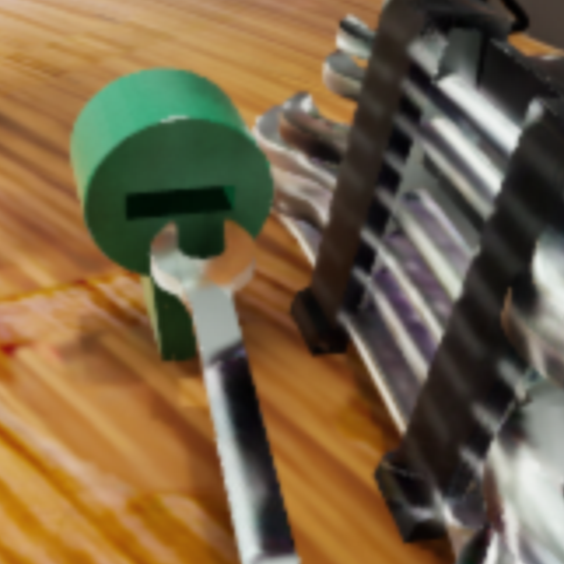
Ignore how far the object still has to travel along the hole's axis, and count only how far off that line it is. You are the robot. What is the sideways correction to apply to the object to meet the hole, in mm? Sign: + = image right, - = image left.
-1 mm
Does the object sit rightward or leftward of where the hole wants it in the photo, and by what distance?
Rightward, 1 mm
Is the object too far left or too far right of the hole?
right
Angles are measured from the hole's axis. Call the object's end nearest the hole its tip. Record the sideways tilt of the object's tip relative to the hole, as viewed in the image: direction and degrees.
Right, 6°
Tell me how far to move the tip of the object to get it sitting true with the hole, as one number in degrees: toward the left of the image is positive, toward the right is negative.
6°
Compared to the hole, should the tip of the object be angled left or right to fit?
Left.
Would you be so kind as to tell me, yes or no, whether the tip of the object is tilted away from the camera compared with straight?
No
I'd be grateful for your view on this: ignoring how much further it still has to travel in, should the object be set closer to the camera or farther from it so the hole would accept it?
closer
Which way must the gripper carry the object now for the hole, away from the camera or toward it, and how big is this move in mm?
Toward the camera, 5 mm.
